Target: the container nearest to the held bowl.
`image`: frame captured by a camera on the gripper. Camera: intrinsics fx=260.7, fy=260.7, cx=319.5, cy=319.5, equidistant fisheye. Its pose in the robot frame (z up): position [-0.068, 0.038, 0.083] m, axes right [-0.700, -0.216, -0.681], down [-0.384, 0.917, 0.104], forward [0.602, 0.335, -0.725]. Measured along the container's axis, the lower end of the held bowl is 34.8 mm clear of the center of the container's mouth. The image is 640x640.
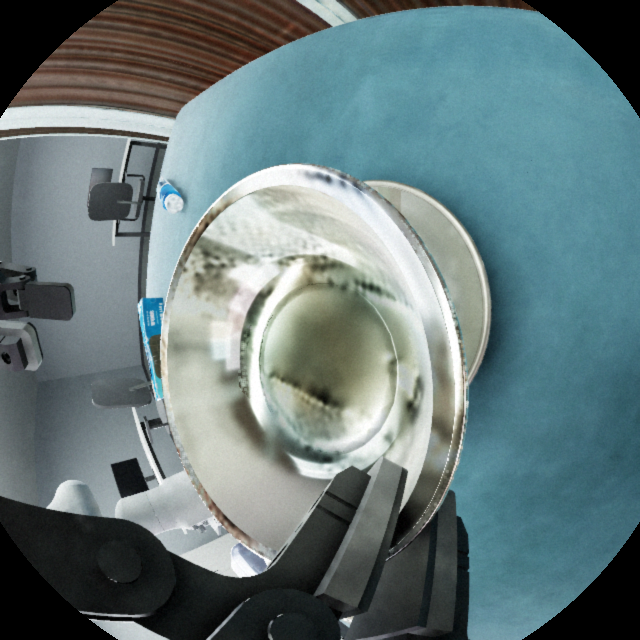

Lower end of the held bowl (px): (316, 369)
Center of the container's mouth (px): (353, 309)
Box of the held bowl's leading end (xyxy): [256, 274, 407, 459]
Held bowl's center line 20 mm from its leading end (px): (280, 374)
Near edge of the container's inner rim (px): (477, 270)
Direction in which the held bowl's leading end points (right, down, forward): [0.62, 0.05, 0.78]
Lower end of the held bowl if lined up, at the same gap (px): (304, 315)
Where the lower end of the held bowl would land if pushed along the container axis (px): (363, 352)
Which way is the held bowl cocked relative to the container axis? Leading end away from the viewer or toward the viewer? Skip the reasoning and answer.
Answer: Away
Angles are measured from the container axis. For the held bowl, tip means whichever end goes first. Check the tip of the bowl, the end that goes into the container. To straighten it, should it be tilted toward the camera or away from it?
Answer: Toward the camera
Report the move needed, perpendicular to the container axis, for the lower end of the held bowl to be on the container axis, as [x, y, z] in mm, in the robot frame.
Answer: [12.7, -18.8, 0.0]
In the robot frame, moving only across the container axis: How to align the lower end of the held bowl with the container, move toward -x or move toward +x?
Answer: +x
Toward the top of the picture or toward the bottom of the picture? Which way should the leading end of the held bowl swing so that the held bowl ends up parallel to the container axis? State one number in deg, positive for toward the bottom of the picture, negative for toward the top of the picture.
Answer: -7.7
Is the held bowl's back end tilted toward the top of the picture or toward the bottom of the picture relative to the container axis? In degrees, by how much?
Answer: 7.7° up
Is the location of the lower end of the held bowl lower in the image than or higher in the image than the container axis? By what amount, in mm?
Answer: 22.7 mm lower
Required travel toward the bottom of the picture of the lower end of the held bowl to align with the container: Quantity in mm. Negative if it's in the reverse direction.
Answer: -22.7
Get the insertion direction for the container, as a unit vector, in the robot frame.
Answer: [0.00, 0.00, -1.00]
